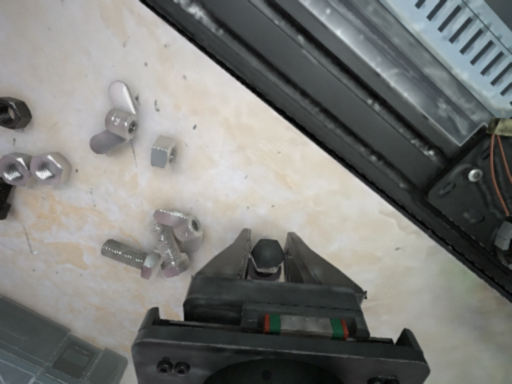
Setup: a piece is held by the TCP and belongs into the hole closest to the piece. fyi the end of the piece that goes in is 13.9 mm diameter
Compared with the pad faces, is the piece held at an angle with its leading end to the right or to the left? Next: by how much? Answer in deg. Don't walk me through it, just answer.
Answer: 3 degrees right

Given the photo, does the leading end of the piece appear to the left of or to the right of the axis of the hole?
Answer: right

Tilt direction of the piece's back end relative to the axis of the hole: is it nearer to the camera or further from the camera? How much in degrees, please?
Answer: 14 degrees nearer

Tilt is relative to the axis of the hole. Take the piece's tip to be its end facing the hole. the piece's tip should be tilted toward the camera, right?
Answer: yes

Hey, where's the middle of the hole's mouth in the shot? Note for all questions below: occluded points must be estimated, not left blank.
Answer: (263, 267)

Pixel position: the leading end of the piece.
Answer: (265, 266)

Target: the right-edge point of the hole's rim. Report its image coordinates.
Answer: (274, 269)

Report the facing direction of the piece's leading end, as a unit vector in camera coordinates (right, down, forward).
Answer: [-0.02, 0.50, 0.87]

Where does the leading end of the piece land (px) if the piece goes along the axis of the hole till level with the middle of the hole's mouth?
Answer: (265, 267)

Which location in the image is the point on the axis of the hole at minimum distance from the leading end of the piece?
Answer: (264, 266)
